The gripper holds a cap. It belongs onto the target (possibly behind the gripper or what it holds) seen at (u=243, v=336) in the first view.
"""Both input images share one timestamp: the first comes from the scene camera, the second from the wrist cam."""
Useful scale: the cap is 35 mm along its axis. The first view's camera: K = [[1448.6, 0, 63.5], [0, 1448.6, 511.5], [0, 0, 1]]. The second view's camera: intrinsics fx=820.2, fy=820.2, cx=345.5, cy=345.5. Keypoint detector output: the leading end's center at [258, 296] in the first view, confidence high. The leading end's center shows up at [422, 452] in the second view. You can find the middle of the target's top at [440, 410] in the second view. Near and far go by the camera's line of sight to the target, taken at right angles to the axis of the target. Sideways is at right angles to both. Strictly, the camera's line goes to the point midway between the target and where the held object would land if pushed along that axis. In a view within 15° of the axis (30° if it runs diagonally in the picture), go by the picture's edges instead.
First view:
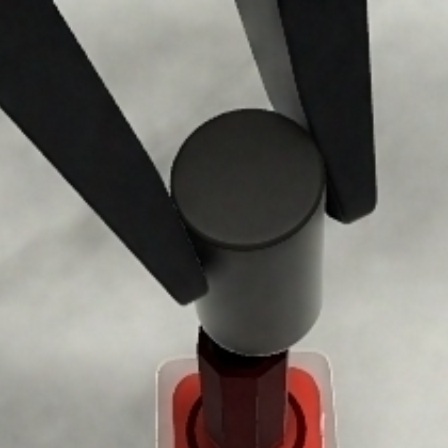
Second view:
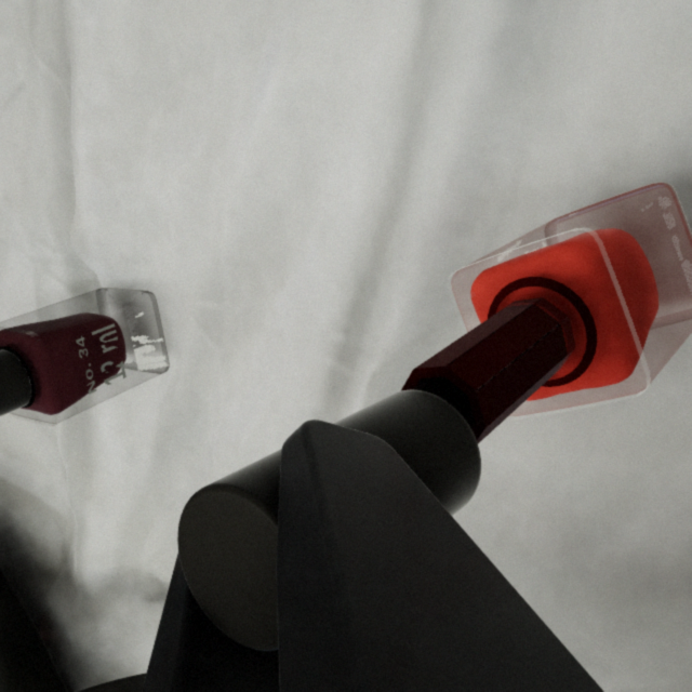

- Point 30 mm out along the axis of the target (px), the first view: [239, 218]
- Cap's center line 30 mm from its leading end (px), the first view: [248, 195]
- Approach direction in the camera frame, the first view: [0.13, 0.33, 0.93]
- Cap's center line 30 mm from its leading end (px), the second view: [268, 550]
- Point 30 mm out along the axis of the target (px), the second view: [296, 524]
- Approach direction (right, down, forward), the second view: [0.58, -0.32, 0.75]
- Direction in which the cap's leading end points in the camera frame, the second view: [0.58, -0.22, 0.78]
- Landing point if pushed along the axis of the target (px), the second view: [437, 440]
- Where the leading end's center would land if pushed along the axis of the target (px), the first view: [258, 309]

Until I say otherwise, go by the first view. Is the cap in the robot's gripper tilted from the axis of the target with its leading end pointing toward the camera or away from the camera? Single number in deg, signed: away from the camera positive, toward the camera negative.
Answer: 6

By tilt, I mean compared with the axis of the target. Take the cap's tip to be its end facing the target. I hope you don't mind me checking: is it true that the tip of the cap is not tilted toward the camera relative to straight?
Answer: Yes

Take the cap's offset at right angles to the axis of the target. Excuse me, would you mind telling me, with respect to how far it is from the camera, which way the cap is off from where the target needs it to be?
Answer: Too far from the camera

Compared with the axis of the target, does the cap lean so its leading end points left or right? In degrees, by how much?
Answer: Right, 2°

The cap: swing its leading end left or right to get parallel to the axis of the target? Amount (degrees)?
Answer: Left, 2°

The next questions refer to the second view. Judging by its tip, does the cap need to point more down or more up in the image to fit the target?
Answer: up

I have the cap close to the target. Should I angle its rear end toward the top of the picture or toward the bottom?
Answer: Bottom

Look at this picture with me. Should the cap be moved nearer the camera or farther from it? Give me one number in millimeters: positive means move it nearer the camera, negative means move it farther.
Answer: +3.5 mm

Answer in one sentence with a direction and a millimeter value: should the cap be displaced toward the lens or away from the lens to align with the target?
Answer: It should be displaced 3.5 mm toward the lens.
